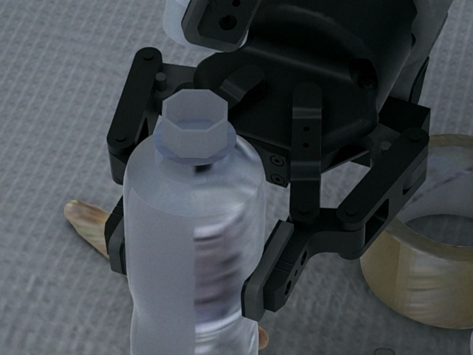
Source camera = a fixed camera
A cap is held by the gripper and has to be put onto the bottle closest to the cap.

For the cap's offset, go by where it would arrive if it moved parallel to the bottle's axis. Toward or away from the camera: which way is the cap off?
Away from the camera
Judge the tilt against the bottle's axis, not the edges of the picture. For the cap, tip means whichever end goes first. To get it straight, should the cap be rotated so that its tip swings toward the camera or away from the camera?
Away from the camera
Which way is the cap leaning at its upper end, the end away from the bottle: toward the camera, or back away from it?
Back away from it
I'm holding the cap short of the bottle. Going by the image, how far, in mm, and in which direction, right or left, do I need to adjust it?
3 mm, left
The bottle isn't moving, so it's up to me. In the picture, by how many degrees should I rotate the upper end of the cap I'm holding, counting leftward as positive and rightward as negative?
9°
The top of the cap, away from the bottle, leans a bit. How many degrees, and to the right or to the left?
9° to the right
